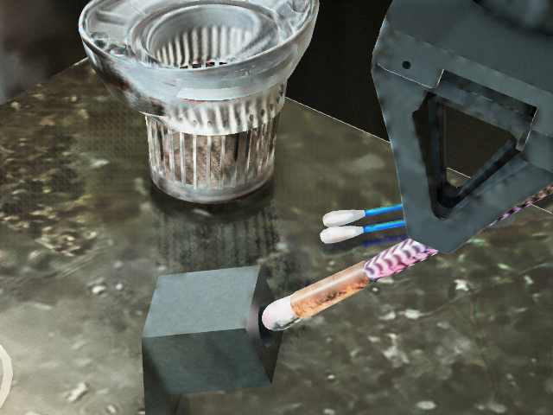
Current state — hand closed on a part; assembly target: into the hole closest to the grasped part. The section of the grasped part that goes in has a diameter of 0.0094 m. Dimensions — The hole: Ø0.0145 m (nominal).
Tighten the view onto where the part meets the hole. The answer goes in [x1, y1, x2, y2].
[250, 260, 380, 390]
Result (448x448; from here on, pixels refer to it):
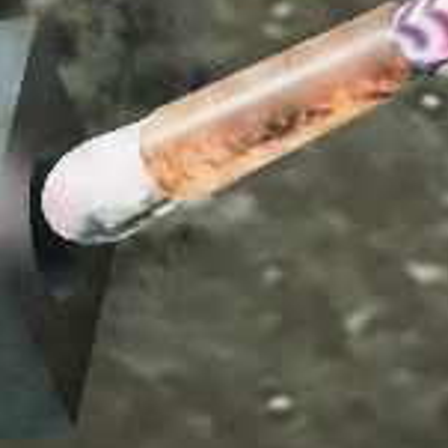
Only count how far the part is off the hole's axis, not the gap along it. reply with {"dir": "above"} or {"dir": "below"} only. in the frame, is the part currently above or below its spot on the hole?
{"dir": "above"}
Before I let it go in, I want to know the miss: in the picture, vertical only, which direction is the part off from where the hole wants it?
Up
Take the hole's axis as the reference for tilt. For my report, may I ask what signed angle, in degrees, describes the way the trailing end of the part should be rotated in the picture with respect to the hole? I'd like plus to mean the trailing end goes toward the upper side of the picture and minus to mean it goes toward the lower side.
-16°
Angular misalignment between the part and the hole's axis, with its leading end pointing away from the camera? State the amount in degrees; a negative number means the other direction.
20
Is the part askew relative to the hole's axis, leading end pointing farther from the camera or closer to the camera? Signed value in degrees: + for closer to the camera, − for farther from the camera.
-20
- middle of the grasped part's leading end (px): (52,215)
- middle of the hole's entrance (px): (56,223)
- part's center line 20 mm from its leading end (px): (205,140)
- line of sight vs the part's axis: 52°
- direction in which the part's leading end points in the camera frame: [-0.71, 0.37, 0.59]
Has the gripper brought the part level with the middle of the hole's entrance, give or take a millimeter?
yes
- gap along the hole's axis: 0.8 mm
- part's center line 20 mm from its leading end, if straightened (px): (252,195)
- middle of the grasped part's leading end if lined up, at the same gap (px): (64,222)
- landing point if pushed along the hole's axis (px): (44,216)
